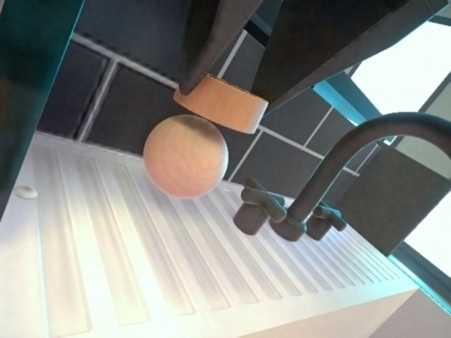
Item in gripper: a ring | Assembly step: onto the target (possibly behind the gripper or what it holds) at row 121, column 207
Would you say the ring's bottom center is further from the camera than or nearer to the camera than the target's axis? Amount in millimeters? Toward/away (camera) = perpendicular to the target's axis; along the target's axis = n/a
Can't tell exactly from this view: somewhere between 6 mm nearer and 6 mm further. A closer look or another angle would help.

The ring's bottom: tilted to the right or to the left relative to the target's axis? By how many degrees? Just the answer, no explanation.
7.9° right
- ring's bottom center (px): x=214, y=114
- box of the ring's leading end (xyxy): [173, 96, 254, 133]
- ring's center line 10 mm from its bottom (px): x=223, y=94
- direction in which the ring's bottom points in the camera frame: [-0.40, 0.87, 0.29]
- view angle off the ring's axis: 82.1°
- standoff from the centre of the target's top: 4 mm
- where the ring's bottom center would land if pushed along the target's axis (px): x=209, y=122
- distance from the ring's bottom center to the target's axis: 2 mm
